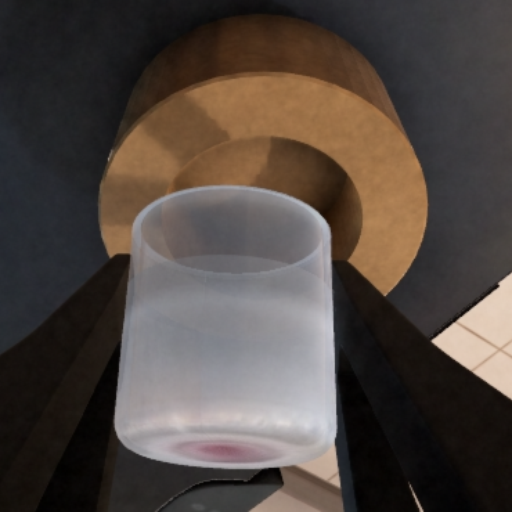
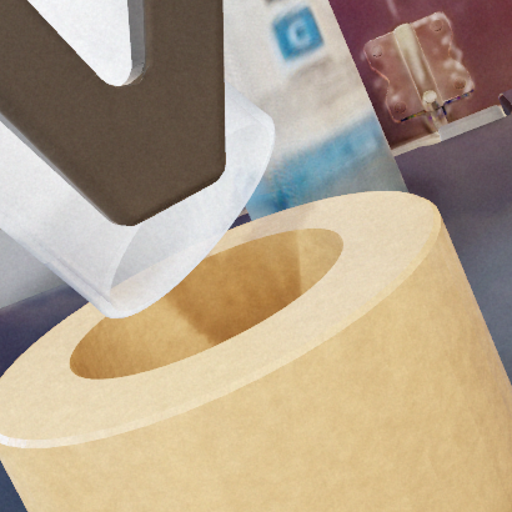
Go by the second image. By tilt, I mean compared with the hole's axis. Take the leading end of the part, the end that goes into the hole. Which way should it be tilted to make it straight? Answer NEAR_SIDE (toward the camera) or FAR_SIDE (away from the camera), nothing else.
NEAR_SIDE
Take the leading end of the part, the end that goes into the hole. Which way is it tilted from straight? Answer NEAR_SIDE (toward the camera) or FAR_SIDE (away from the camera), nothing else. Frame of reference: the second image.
FAR_SIDE
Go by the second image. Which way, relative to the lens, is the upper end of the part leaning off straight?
Toward the lens
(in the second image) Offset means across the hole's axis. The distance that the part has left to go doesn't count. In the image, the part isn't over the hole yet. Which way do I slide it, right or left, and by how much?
Left, 3 mm
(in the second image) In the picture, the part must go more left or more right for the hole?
More left
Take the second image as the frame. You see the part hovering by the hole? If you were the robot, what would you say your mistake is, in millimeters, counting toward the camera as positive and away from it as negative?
-7 mm
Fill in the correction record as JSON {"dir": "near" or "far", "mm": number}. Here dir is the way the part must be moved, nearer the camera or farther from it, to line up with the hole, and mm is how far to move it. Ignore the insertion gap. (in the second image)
{"dir": "near", "mm": 7}
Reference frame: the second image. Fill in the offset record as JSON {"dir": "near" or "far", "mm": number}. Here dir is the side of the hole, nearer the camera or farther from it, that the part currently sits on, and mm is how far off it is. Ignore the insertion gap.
{"dir": "far", "mm": 7}
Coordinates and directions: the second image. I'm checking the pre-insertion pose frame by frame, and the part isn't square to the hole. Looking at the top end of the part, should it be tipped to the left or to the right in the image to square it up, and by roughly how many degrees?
To the right, about 24°
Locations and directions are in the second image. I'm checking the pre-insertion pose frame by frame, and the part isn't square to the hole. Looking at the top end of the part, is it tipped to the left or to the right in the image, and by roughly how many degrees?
To the left, about 24°
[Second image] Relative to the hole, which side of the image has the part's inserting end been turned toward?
Right
